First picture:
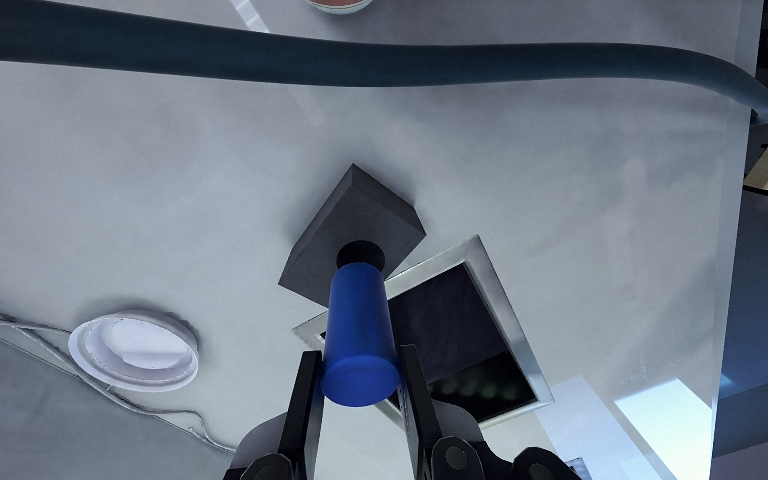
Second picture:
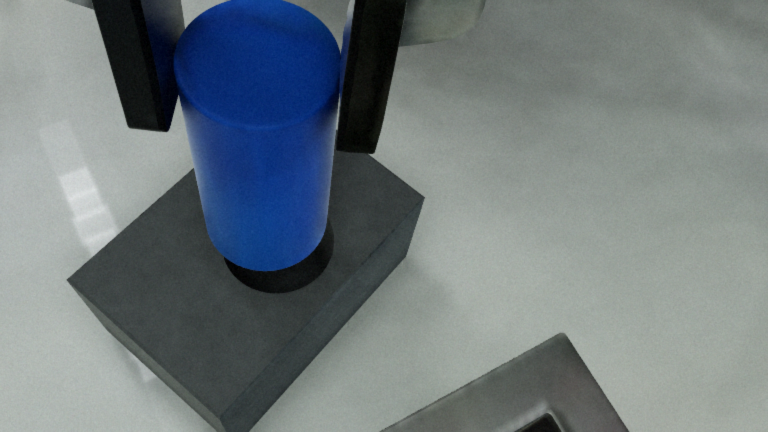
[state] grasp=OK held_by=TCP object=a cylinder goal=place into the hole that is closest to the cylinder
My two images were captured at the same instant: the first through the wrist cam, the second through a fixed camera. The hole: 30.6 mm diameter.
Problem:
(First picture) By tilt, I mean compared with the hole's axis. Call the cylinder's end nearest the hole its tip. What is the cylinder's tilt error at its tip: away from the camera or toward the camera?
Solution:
The tip is off by 2° away from the camera.
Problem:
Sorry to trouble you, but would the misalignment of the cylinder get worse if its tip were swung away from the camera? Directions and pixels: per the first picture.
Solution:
Yes
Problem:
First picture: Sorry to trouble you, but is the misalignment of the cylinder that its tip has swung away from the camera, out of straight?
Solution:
Yes
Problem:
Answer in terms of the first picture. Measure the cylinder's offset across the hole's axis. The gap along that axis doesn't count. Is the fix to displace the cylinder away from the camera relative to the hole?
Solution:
No
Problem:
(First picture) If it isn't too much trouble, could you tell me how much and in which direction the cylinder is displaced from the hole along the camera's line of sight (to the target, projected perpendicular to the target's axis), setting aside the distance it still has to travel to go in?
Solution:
2 mm away from the camera
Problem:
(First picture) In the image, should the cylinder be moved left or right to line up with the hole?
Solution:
Right
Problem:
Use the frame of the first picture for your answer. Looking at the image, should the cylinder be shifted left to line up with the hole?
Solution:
No
